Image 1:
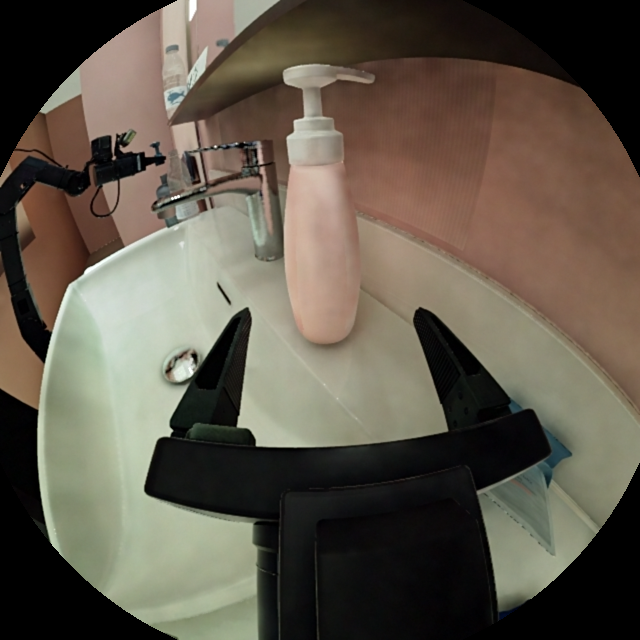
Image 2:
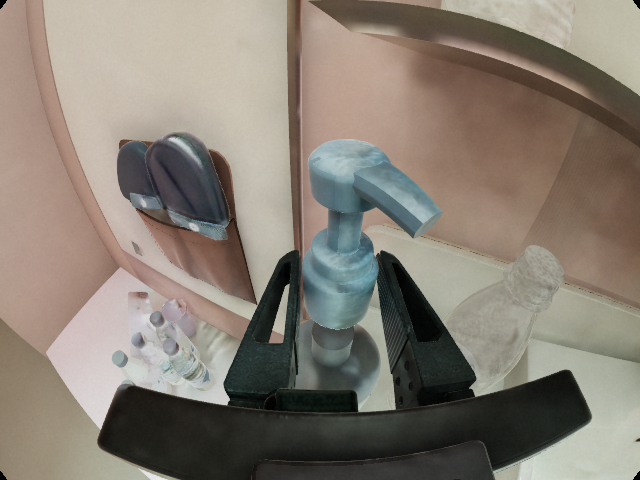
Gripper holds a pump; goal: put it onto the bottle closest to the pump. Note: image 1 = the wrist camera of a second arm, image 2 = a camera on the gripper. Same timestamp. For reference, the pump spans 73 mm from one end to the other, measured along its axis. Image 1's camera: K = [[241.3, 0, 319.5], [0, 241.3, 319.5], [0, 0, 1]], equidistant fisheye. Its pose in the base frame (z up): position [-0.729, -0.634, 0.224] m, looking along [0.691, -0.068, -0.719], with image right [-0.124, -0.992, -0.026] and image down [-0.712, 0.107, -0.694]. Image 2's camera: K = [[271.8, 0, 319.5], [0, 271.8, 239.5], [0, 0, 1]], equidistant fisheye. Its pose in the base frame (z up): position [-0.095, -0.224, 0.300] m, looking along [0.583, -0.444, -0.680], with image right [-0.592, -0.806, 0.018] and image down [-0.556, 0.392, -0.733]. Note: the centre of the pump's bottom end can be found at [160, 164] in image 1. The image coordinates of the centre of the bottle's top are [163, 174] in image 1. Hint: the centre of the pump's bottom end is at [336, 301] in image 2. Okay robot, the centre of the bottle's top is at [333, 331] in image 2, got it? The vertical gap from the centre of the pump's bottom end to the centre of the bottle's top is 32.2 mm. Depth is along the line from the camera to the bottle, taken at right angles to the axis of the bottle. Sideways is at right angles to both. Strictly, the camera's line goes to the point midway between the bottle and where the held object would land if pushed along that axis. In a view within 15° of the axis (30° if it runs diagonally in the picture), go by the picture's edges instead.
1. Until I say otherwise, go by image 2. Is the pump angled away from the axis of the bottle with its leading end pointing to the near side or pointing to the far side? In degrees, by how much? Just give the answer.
0.3 degrees to the near side
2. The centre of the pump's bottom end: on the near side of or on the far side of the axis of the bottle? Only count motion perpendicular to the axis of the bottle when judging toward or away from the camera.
near side
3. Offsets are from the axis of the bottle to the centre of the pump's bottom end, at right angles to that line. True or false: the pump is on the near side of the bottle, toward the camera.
True
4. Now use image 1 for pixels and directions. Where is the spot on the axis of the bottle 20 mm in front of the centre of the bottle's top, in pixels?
[161, 168]
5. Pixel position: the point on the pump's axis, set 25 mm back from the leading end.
[158, 156]
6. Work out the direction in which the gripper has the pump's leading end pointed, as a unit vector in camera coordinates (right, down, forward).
[0.03, 0.70, 0.71]
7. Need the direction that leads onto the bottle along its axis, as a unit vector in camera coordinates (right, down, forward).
[0.03, 0.69, 0.72]
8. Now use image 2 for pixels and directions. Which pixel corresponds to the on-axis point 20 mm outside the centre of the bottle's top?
[335, 312]
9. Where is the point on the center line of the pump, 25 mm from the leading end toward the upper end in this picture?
[340, 264]
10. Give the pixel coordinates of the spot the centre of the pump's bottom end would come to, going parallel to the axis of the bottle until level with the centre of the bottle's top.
[332, 333]
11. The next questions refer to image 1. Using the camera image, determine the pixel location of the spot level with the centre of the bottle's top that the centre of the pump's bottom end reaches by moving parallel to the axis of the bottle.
[162, 174]
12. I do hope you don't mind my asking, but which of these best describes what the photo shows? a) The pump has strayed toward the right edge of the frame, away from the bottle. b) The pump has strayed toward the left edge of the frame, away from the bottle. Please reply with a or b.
b
